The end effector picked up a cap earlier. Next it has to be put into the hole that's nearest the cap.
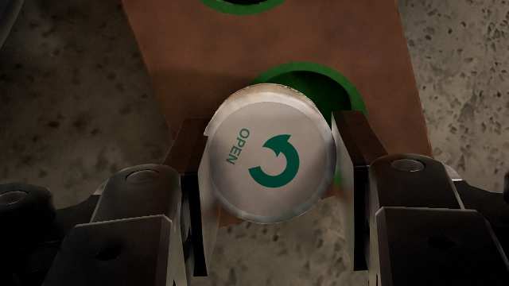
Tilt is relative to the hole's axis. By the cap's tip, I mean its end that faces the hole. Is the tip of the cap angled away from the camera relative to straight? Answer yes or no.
yes
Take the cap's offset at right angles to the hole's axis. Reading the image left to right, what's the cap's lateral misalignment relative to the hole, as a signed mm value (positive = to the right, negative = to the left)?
-8.8 mm
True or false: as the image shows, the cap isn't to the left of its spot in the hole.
False
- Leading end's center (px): [267, 141]
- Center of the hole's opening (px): [299, 127]
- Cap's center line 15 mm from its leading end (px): [267, 152]
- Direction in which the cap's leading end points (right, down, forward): [0.04, -0.17, 0.98]
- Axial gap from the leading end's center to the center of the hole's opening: 9.6 mm
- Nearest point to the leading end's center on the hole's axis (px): [301, 136]
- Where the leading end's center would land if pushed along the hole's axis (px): [268, 131]
